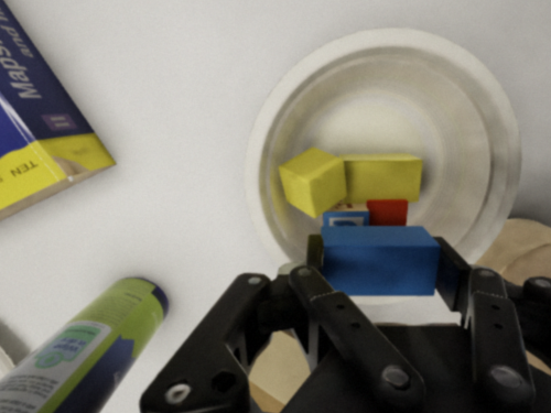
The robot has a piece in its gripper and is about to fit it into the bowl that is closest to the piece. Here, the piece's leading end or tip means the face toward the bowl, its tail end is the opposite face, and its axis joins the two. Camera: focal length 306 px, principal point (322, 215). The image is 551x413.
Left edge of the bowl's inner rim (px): (258, 187)
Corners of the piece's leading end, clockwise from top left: (320, 225), (423, 225), (418, 269), (320, 269)
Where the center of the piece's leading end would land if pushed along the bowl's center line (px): (369, 245)

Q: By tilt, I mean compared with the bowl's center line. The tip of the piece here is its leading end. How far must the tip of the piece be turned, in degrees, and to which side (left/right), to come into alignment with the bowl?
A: 3 degrees, left

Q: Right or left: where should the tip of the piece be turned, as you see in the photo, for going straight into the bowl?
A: left
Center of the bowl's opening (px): (384, 185)
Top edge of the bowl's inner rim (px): (393, 46)
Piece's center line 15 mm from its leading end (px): (374, 259)
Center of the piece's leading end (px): (370, 248)

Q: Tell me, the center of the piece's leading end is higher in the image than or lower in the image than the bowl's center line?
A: Lower

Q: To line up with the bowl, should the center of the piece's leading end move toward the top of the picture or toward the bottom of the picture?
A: Up
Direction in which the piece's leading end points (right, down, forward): [0.00, -0.32, 0.95]
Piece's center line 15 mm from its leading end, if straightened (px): (376, 259)

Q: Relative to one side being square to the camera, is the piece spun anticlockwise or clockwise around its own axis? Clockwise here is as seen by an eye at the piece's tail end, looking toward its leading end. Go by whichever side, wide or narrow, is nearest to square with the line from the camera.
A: Clockwise
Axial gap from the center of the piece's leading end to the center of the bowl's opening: 3.1 mm
